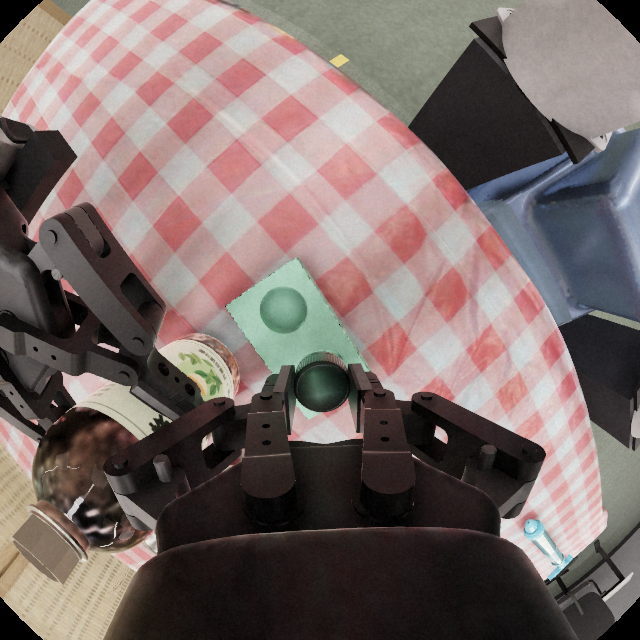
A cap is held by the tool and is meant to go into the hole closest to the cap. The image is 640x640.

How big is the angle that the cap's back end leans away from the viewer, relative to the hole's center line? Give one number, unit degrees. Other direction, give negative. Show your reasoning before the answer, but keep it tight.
Leading end at (321, 376)
10 mm back along its center line: (322, 383)
If it were straight, that would be at (321, 383)
The difference has a component of 0.4 px toward the viewer
At about 1.7 px/mm, that's 0.4 / 1.7 = 0.2 mm
Its back end leans asin(0.2 / 10) = 1° that way, so its leading end points away from the viewer
Answer: -1

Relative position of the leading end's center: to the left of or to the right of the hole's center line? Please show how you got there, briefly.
Leading end at (321, 376), hole at (324, 371)
Gap along the axis ≈ 29.8 mm
Pushed straight in, it lands at (321, 358)
Its miss has a component of 3.0 px to the left
Scale that way ≈ 1.51 px/mm
Offset = 3.0 / 1.51 = 2.0 mm
Answer: left

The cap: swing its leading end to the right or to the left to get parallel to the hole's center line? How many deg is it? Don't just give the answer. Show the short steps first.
Leading end at (321, 376)
10 mm back along its center line: (322, 383)
If it were straight, that would be at (321, 383)
The difference has a component of 0.2 px to the right
At about 1.89 px/mm, that's 0.2 / 1.89 = 0.1 mm
Its back end leans asin(0.1 / 10) = 1° that way, so its leading end points to the left
Answer: right, 1°

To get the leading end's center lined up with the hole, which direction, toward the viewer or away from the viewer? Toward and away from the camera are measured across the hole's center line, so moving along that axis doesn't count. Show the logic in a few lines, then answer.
Leading end at (321, 376), hole at (324, 371)
Gap along the axis ≈ 29.8 mm
Pushed straight in, it lands at (321, 358)
Its miss has a component of 13.0 px toward the viewer
Scale that way ≈ 1.4 px/mm
Offset = 13.0 / 1.4 = 9.3 mm
Answer: away
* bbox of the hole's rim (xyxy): [301, 349, 347, 391]
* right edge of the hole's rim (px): (347, 370)
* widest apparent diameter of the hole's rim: 46 px
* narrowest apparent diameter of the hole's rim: 42 px
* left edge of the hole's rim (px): (302, 371)
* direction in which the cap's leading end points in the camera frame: [-0.01, -0.19, 0.98]
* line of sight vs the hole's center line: 22°
